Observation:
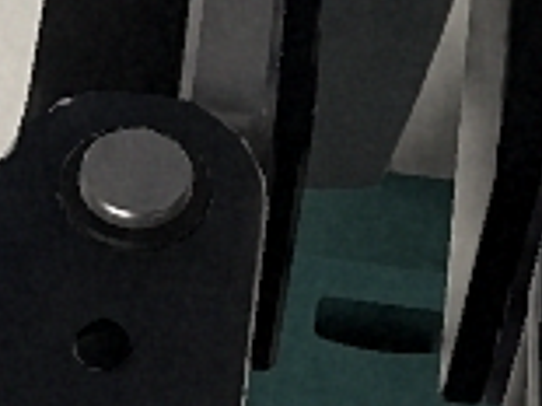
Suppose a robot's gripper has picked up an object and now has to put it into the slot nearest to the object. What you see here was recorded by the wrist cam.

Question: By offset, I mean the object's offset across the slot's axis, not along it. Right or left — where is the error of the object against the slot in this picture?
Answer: Left
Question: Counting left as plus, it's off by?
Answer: 8.3 mm
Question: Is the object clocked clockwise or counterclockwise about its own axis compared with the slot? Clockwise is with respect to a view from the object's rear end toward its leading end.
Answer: counterclockwise
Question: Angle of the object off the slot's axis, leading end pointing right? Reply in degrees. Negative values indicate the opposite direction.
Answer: 0
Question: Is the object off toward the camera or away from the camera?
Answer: away from the camera
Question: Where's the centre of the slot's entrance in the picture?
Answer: [379, 327]
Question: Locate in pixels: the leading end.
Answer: [323, 174]
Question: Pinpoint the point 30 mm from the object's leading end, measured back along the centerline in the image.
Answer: [355, 42]
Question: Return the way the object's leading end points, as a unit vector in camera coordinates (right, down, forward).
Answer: [-0.04, 0.39, 0.92]
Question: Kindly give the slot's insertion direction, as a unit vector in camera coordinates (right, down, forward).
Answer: [-0.03, 0.39, 0.92]
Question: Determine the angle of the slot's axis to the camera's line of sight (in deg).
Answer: 17 degrees
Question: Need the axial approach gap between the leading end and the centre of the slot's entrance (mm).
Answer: 20.0 mm
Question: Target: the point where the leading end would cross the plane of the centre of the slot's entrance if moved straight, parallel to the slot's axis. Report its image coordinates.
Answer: [306, 246]
